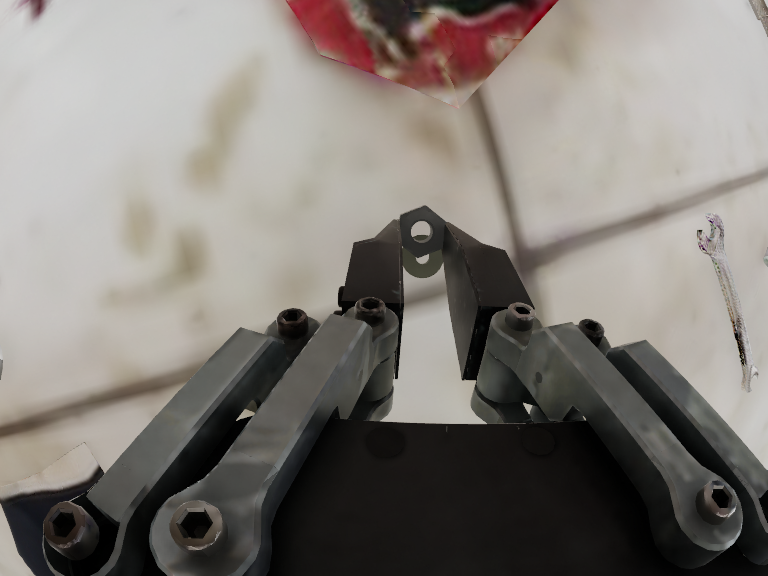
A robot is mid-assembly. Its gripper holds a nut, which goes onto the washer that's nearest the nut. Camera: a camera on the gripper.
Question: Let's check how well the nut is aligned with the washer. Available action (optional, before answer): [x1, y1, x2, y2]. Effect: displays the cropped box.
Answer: [330, 130, 480, 280]
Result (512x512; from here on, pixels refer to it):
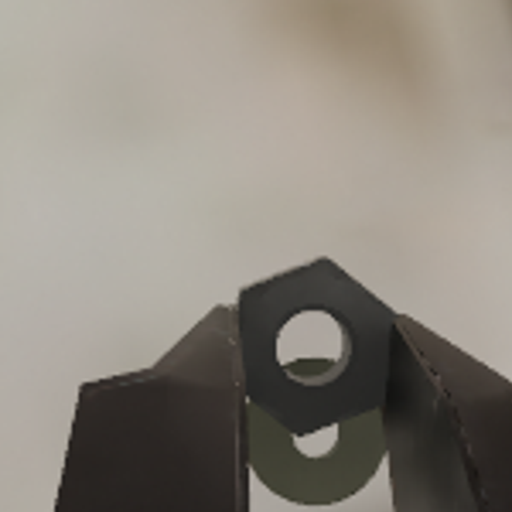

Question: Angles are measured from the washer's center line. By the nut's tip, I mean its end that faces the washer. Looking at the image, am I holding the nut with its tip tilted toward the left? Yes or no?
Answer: No

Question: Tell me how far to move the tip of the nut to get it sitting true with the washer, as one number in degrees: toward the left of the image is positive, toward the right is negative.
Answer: 7.6°

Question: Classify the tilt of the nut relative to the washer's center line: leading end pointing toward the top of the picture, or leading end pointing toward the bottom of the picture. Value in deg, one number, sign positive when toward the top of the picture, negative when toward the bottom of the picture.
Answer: 5.4

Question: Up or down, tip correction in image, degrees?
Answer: Down 5.4°

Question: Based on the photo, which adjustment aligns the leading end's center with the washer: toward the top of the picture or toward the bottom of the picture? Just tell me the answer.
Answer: down

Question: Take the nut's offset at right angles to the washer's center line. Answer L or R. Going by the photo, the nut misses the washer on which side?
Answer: L

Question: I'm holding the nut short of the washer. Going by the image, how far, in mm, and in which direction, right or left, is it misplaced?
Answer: 3.3 mm, left

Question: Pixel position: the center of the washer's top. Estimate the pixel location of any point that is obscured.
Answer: (317, 432)

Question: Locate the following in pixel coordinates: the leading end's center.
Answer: (307, 341)

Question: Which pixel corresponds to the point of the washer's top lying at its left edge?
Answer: (243, 432)

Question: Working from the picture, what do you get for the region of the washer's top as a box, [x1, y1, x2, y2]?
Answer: [244, 358, 388, 506]

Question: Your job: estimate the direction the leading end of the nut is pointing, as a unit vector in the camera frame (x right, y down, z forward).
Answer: [0.01, -0.22, 0.97]

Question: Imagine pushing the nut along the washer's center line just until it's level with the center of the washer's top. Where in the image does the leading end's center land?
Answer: (287, 343)

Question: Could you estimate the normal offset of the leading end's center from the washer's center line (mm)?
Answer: 10.0
